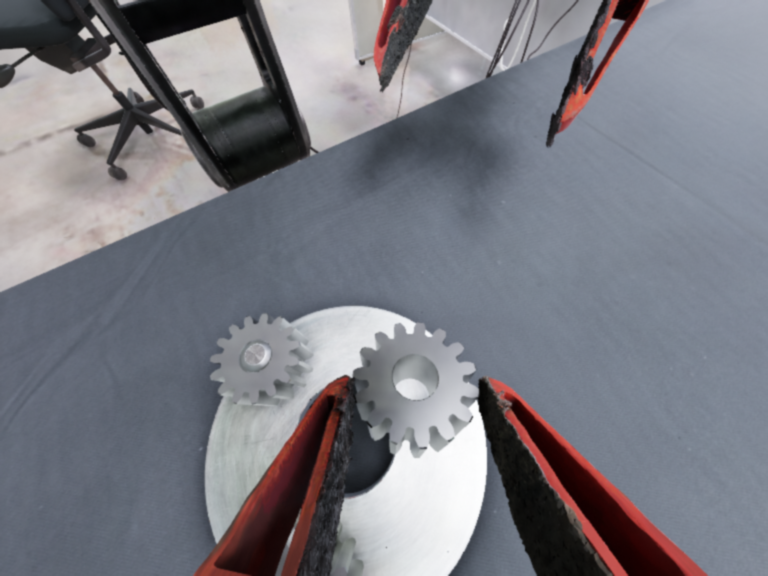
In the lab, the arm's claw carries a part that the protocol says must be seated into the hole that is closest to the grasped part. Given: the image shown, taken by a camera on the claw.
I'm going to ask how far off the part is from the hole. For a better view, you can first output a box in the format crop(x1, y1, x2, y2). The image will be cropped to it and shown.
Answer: crop(240, 216, 600, 576)
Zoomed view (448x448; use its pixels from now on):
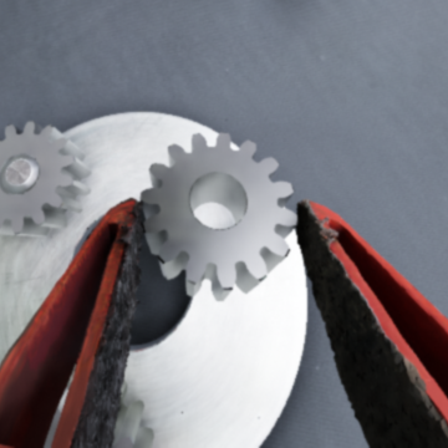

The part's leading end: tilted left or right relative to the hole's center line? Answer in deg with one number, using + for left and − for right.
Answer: 0

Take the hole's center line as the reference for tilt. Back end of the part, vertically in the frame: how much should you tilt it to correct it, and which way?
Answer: 13°, down

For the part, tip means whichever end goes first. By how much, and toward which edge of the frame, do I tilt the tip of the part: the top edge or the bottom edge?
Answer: 13° toward the top edge

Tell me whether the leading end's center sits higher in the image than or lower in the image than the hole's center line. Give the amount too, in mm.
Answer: 15.8 mm higher

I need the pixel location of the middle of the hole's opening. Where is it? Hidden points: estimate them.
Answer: (131, 272)

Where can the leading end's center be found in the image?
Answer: (212, 225)

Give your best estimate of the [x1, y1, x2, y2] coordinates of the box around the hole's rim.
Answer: [68, 206, 195, 351]

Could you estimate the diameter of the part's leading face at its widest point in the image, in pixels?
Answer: 137

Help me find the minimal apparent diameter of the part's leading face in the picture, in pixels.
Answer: 127

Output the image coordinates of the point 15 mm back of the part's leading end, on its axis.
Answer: (215, 211)

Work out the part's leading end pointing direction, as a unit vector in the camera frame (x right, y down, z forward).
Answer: [0.02, 0.60, 0.80]

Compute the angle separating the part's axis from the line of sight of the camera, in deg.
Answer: 16

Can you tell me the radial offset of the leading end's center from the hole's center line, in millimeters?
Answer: 34.5
